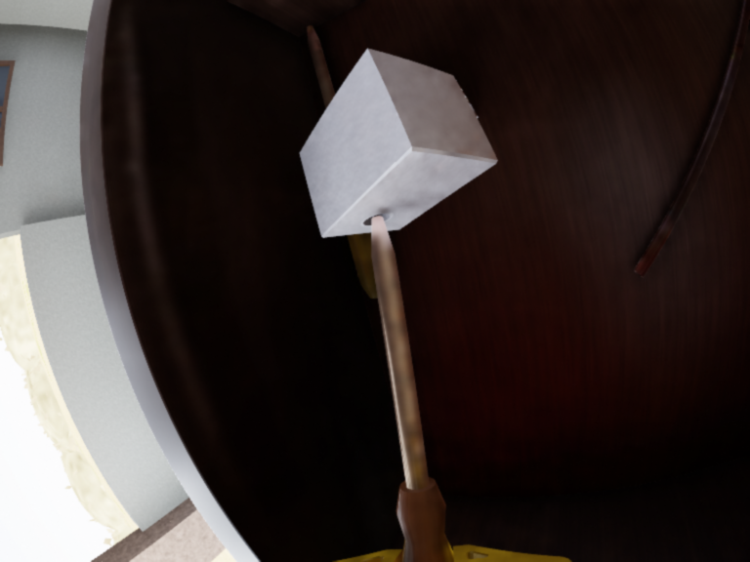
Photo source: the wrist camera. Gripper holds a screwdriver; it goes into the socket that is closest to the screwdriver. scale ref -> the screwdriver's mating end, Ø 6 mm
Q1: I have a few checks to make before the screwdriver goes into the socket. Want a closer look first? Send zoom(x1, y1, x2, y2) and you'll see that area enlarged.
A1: zoom(340, 170, 500, 330)
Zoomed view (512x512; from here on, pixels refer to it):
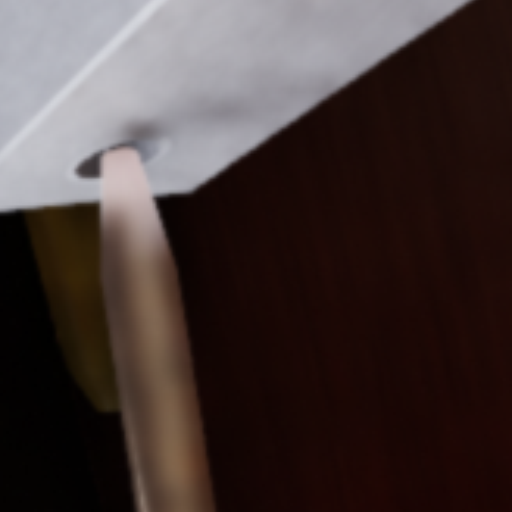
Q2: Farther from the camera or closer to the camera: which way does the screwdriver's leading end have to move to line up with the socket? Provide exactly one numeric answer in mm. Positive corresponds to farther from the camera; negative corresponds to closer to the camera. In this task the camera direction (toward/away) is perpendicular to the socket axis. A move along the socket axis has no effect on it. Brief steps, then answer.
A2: Leading end at (119, 154), socket at (119, 159)
Gap along the axis ≈ 1.7 mm
Pushed straight in, it lands at (113, 136)
Its miss has a component of 24.0 px closer to the camera
Scale that way ≈ 3.77 px/mm
Offset = 24.0 / 3.77 = 6.4 mm
So: +6.4
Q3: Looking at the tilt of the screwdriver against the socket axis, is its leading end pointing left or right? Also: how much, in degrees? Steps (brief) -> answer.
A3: Leading end at (119, 154)
20 mm back along its center line: (158, 397)
If it were straight, that would be at (194, 388)
The difference has a component of 37.6 px left
At about 12.85 px/mm, that's 37.6 / 12.85 = 2.9 mm
Its tail end leans asin(2.9 / 20) = 8° that way, so its leading end points right
So: right, 8 degrees
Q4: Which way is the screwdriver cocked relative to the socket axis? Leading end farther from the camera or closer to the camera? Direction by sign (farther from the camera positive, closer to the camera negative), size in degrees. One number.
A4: +1
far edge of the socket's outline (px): (123, 172)
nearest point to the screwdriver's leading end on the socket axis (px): (124, 177)
